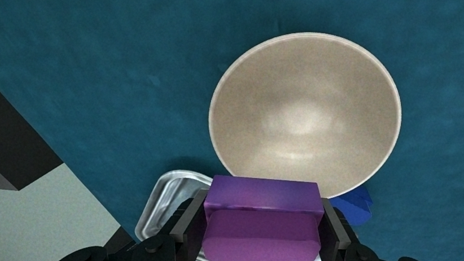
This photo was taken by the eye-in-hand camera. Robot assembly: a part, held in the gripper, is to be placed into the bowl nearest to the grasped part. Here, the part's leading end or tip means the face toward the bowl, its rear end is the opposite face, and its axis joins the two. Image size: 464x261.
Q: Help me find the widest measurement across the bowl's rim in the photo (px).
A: 186
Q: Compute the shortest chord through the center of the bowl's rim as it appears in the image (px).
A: 161
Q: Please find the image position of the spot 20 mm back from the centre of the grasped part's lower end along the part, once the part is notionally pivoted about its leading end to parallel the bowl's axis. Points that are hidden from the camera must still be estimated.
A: x=260, y=222
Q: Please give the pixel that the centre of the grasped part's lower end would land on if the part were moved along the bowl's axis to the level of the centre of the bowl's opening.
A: x=268, y=172
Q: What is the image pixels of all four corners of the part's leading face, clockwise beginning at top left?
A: x=214, y=173, x=317, y=181, x=307, y=212, x=218, y=206
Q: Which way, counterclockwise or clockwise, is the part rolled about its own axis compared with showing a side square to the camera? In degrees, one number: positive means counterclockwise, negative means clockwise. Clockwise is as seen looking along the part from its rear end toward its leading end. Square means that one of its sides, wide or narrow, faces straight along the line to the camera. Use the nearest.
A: -1
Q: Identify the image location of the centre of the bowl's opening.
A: x=301, y=141
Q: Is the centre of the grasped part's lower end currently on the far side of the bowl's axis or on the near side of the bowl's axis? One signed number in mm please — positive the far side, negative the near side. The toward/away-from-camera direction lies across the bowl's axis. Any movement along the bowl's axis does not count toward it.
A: 28.8
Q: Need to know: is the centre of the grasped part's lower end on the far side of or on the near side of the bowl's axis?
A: far side
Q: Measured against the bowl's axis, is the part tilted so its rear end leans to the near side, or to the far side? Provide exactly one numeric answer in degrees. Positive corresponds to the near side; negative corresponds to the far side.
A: -1
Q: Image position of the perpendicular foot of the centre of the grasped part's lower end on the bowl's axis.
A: x=303, y=161
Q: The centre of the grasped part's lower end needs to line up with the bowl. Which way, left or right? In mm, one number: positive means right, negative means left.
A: 21.3
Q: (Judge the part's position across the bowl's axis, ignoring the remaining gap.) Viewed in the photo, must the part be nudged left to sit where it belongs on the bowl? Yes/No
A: No
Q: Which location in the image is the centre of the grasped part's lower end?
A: x=265, y=194
